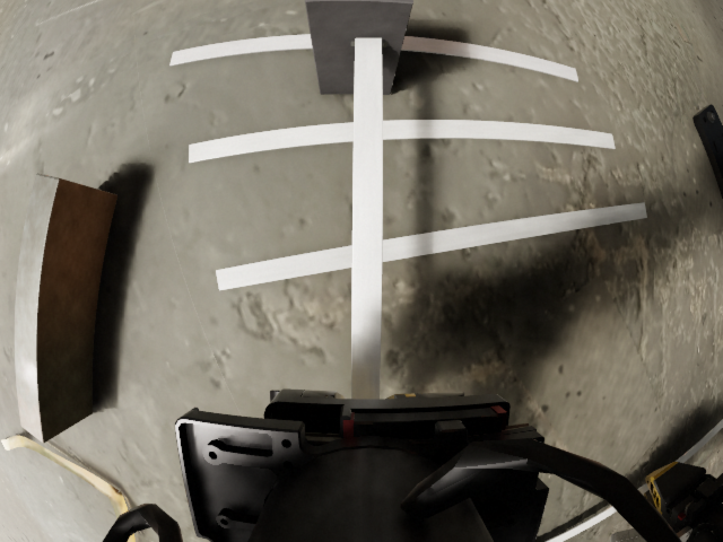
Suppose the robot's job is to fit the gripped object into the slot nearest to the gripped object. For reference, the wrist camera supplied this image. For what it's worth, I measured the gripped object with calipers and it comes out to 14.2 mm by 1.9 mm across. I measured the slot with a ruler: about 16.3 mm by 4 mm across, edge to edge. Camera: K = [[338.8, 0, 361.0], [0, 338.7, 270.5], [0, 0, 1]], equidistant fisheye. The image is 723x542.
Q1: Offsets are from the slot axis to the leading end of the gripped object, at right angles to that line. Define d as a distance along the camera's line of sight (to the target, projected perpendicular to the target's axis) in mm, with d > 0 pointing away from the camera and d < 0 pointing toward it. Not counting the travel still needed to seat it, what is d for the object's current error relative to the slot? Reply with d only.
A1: -5.7
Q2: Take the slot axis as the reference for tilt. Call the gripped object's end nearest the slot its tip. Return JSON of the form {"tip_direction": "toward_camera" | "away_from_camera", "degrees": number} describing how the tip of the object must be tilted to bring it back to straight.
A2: {"tip_direction": "away_from_camera", "degrees": 3.2}
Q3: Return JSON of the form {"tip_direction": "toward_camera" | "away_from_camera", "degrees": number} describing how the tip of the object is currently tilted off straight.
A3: {"tip_direction": "toward_camera", "degrees": 3.2}
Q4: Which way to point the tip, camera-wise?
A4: Away from the camera.
